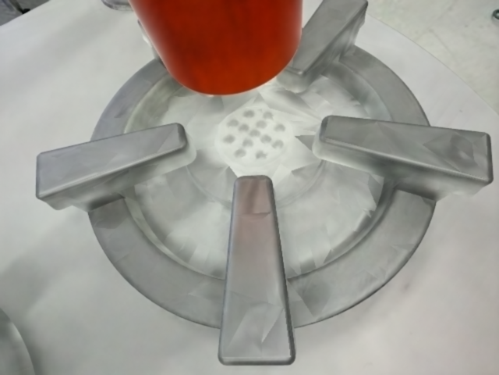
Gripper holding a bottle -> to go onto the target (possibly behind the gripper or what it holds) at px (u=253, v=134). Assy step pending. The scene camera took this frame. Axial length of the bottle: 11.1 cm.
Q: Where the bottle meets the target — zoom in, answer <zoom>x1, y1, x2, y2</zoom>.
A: <zoom>110, 0, 390, 280</zoom>
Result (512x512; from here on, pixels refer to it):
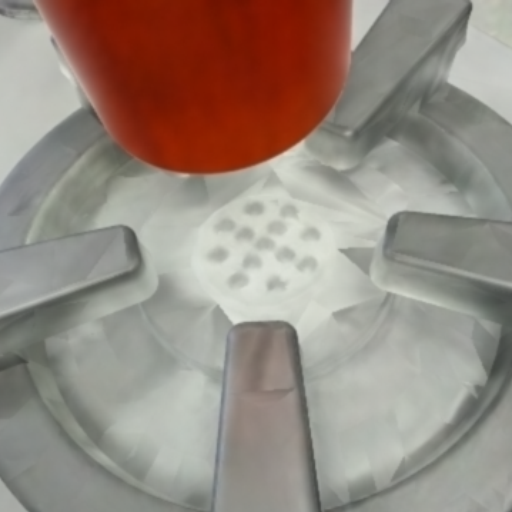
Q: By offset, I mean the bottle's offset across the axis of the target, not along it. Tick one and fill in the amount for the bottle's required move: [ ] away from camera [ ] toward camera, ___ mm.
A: Toward camera, 4.2 mm
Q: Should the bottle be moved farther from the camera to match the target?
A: No
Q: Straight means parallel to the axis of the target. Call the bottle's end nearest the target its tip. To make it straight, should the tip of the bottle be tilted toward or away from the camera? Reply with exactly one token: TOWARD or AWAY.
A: TOWARD
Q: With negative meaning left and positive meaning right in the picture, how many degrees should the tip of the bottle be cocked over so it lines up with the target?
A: -4°
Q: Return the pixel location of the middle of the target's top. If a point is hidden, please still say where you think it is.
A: (262, 246)
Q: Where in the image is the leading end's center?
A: (220, 73)
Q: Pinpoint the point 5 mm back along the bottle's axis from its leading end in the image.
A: (212, 40)
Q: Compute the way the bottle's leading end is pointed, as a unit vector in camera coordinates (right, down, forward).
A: [0.14, 0.32, 0.94]
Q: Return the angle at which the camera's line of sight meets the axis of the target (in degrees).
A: 36°
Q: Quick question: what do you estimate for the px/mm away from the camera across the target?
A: 4.0
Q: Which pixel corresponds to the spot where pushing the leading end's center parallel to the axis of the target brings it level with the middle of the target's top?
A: (244, 231)
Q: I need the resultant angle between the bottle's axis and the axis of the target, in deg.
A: 6°
